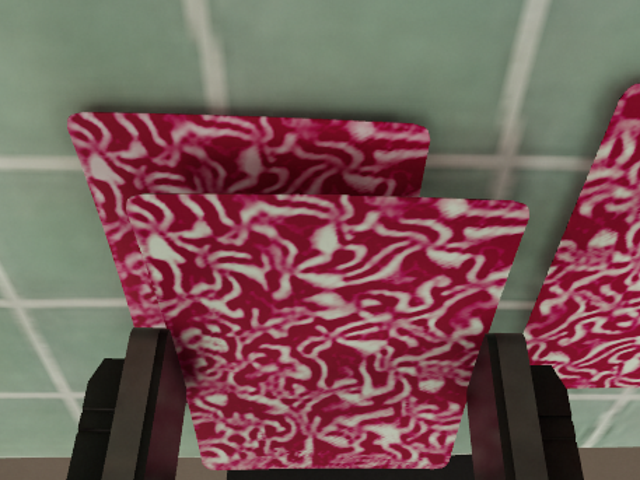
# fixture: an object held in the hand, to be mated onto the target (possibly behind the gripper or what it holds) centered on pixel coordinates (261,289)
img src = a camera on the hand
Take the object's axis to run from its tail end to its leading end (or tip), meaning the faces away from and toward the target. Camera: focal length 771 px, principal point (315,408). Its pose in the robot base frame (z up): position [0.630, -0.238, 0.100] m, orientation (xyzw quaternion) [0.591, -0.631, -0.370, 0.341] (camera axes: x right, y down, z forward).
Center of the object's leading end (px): (326,356)
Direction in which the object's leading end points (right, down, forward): [0.02, -0.87, 0.50]
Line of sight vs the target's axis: 51.7°
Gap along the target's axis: 18.0 mm
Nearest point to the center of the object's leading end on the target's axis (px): (257,364)
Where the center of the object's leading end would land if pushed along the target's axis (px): (326,280)
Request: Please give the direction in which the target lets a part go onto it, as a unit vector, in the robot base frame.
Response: [0.00, 0.00, -1.00]
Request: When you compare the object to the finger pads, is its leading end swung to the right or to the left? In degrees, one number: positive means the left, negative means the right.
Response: +0.4
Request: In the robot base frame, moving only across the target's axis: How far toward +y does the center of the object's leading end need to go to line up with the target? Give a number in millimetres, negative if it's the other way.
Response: +13.2
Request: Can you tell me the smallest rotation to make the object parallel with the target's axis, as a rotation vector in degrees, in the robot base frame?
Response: [0, 0, 0]
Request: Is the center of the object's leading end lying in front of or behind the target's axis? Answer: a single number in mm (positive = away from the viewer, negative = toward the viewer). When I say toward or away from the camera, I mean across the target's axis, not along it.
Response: -3.3
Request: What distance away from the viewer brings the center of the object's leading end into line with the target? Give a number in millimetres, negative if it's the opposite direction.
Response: +3.3
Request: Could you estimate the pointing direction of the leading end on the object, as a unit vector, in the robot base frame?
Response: [-0.01, -0.01, -1.00]
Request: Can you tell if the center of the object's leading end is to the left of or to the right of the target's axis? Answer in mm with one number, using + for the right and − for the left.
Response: +13.0
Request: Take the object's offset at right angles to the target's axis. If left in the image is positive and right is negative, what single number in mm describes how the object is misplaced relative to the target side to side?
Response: -13.0 mm
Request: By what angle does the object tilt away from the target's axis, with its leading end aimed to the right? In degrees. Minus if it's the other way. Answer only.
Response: +0.5
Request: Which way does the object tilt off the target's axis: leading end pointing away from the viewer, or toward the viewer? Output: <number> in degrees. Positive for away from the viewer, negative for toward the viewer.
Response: +0.3
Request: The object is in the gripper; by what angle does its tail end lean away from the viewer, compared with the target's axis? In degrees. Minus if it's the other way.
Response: -0.3
